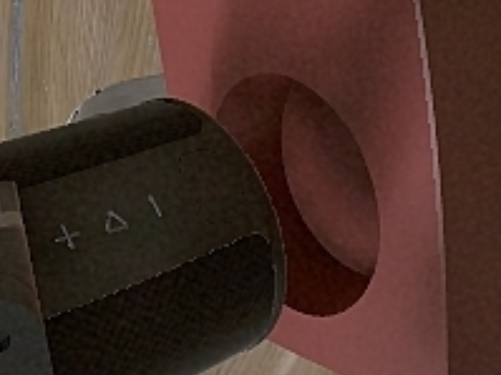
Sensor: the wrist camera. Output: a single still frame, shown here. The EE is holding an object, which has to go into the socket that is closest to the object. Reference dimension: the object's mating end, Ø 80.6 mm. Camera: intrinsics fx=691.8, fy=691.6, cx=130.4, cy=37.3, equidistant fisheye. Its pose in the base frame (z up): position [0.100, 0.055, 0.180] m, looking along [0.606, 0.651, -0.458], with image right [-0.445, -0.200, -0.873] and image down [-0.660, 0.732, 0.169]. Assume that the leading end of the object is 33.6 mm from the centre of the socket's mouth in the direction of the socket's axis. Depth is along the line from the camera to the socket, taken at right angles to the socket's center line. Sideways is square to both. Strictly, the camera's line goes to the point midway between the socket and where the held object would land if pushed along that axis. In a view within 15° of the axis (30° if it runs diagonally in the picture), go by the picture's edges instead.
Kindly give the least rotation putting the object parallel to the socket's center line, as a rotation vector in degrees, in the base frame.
[-1, 3, 0]
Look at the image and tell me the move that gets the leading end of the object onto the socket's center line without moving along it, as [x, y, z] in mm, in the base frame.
[-0.8, 2.1, 0.0]
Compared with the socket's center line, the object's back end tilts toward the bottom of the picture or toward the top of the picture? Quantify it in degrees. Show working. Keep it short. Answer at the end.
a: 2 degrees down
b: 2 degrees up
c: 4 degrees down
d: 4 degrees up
Leading end at [201, 224]
50 mm back along its center line: [51, 281]
If it were straight, that would be at [47, 275]
The difference has a component of 7.1 px toward the bottom of the picture
At about 3.66 px/mm, that's 7.1 / 3.66 = 1.9 mm
Its back end leans asin(1.9 / 50) = 2° that way, so its leading end points toward the top of the picture
Final answer: a
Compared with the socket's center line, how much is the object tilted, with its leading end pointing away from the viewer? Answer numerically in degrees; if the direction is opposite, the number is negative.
2
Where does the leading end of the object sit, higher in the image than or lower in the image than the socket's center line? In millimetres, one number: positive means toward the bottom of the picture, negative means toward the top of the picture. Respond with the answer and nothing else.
-1.6
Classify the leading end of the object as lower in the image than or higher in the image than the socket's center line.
Higher
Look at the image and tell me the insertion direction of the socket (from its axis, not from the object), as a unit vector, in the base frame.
[0.00, 0.00, -1.00]
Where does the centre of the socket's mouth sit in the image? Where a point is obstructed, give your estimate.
[285, 198]
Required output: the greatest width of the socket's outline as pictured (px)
254
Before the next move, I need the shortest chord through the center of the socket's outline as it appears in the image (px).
154
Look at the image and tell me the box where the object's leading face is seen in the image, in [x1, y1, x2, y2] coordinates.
[131, 99, 290, 341]
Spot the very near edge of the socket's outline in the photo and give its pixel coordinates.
[367, 165]
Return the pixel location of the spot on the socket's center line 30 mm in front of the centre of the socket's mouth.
[210, 226]
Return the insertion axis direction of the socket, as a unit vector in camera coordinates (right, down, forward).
[0.87, -0.17, 0.46]
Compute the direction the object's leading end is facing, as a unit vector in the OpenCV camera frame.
[0.85, -0.19, 0.50]
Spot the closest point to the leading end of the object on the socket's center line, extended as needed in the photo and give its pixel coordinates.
[200, 230]
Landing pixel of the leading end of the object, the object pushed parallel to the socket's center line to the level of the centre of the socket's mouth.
[286, 192]
